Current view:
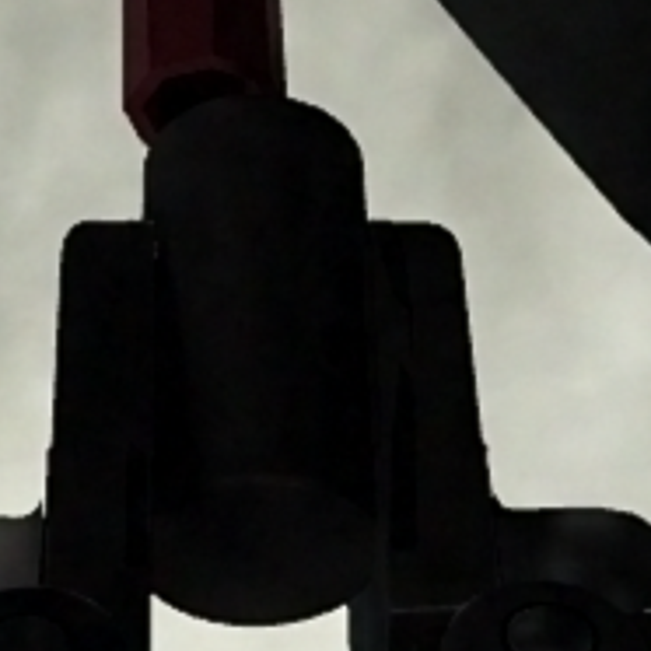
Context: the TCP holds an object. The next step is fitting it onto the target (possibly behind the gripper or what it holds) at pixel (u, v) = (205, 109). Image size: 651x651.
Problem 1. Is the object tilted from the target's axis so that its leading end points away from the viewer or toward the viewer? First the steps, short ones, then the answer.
If it were straight, the object would be seen about 53° from end-on
It's seen about 47° from end-on
Its rear end leans 53 - 47 = 6° toward the viewer, so its leading end points away from the viewer
Final answer: Away

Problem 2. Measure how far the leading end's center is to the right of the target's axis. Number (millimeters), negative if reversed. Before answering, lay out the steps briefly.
Leading end at [253, 169], target at [205, 109]
Gap along the axis ≈ 4.4 mm
Pushed straight on, it lands at [251, 123]
Its miss has a component of 45.0 px to the right
Scale that way ≈ 12.96 px/mm
Offset = 45.0 / 12.96 = 3.5 mm
Final answer: 3.5

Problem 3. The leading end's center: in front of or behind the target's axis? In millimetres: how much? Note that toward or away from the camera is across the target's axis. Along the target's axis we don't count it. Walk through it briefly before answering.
Leading end at [253, 169], target at [205, 109]
Gap along the axis ≈ 4.4 mm
Pushed straight on, it lands at [251, 123]
Its miss has a component of 17.0 px away from the viewer
Scale that way ≈ 8.13 px/mm
Offset = 17.0 / 8.13 = 2.1 mm
Final answer: Behind, 2.1 mm

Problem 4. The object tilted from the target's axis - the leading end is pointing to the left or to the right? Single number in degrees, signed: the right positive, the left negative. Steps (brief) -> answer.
Leading end at [253, 169]
30 mm back along its center line: [259, 499]
If it were straight, that would be at [272, 523]
The difference has a component of 11.4 px to the left
At about 14.9 px/mm, that's 11.4 / 14.9 = 0.8 mm
Its rear end leans asin(0.8 / 30) = 2° that way, so its leading end points to the right
Final answer: 2

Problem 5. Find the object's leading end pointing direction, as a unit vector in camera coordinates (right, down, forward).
[-0.06, -0.64, 0.77]
